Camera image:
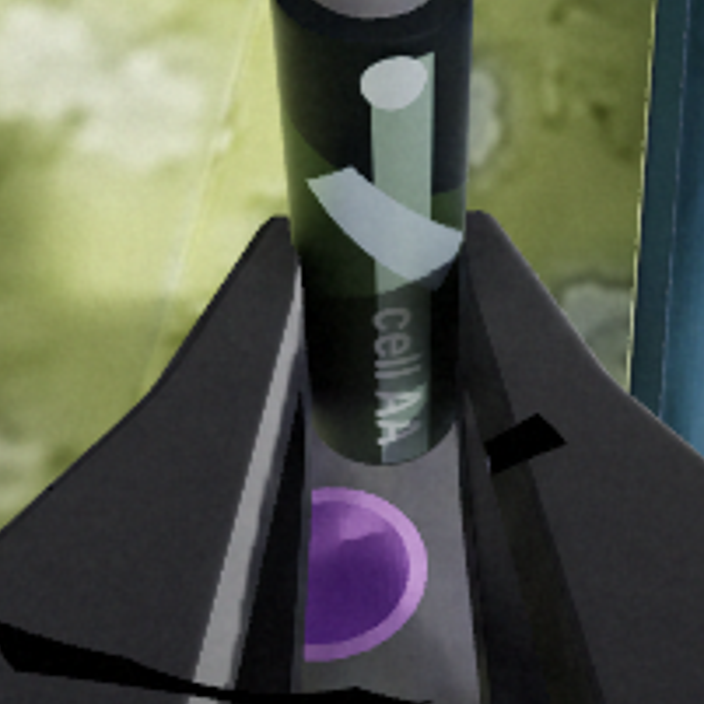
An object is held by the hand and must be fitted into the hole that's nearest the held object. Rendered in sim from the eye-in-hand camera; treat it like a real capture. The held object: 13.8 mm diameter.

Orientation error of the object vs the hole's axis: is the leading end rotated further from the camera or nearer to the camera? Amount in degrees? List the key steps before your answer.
Leading end at (383, 415)
30 mm back along its center line: (377, 186)
If it were straight, that would be at (364, 169)
The difference has a component of 17.5 px nearer to the camera
At about 8.56 px/mm, that's 17.5 / 8.56 = 2.0 mm
Its back end leans asin(2.0 / 30) = 4° that way, so its leading end points further from the camera
So: Further, 4°

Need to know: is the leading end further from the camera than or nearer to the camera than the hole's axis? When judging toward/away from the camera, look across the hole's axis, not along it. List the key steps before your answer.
Leading end at (383, 415), hole at (325, 570)
Gap along the axis ≈ 16.0 mm
Pushed straight in, it lands at (391, 517)
Its miss has a component of 43.9 px further from the camera
Scale that way ≈ 8.48 px/mm
Offset = 43.9 / 8.48 = 5.2 mm
So: Further

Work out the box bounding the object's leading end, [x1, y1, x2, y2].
[314, 360, 451, 472]

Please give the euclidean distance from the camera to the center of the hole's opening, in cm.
15.0 cm
